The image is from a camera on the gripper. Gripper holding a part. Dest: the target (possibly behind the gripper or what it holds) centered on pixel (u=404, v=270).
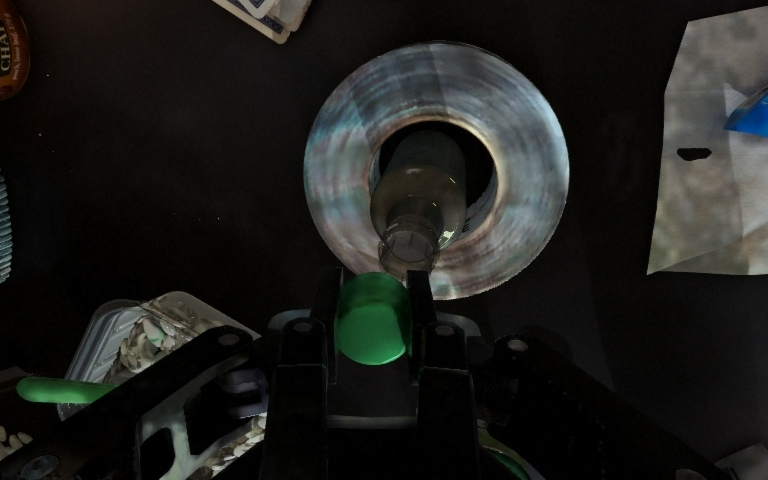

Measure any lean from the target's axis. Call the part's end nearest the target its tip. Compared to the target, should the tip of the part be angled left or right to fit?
Right.
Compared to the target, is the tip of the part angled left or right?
Left.
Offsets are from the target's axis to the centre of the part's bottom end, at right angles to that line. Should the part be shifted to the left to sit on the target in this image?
No
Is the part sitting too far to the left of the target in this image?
Yes
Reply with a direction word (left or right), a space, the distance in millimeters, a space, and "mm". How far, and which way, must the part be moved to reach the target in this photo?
right 7.5 mm
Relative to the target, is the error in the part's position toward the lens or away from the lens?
Away from the lens
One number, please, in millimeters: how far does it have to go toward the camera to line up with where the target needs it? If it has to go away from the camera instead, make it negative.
+4.7 mm
